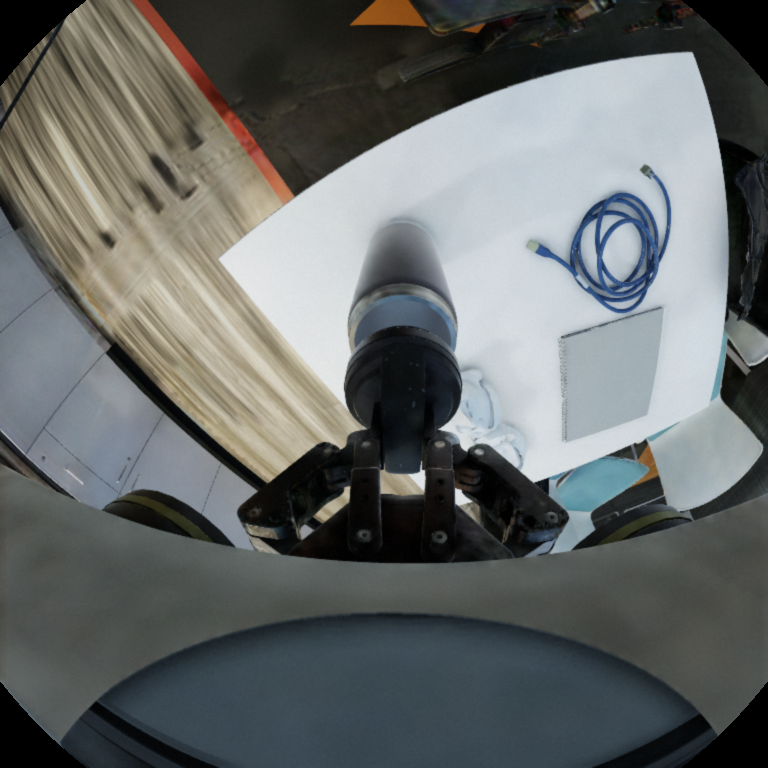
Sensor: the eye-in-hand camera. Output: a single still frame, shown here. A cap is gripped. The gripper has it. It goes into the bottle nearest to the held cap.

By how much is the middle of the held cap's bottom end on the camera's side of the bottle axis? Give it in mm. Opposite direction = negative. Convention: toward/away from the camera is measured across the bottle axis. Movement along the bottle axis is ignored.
-10

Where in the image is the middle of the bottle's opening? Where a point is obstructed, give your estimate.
(402,343)

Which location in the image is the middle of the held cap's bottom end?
(403,368)

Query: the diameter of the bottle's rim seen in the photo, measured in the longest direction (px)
97

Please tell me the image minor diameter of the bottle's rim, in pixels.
80

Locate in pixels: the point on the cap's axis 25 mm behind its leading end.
(403,392)

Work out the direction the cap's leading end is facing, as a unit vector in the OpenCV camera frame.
[0.05, -0.65, 0.75]

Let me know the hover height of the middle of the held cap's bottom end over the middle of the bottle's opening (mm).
16

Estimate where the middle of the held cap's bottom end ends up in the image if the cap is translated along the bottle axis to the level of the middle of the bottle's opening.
(403,354)
